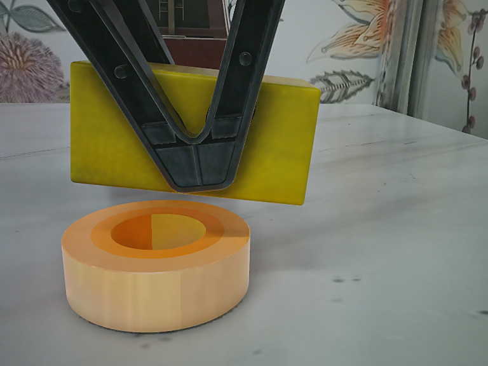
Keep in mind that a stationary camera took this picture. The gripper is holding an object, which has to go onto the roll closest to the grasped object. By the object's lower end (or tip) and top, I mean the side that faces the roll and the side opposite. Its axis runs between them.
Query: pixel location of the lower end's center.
[193, 178]
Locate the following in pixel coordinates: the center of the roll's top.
[159, 229]
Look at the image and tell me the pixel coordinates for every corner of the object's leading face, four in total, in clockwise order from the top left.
[68, 183], [104, 154], [292, 174], [304, 207]
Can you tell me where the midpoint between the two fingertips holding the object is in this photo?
[205, 164]
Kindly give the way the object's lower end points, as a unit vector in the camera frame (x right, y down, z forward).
[-0.11, 0.95, 0.29]
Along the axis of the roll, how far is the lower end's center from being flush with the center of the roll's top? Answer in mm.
14.5 mm
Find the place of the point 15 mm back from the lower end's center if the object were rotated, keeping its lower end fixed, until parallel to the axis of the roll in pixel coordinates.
[193, 124]
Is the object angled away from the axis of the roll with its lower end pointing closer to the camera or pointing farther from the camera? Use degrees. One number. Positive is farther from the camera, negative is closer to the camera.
0.8
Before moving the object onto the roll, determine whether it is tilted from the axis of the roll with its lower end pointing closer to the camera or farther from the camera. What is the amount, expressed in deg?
0.8 degrees farther
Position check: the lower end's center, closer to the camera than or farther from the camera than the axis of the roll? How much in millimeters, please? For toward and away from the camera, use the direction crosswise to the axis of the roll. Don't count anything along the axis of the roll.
0.8 mm farther
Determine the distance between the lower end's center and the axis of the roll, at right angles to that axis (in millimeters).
9.8
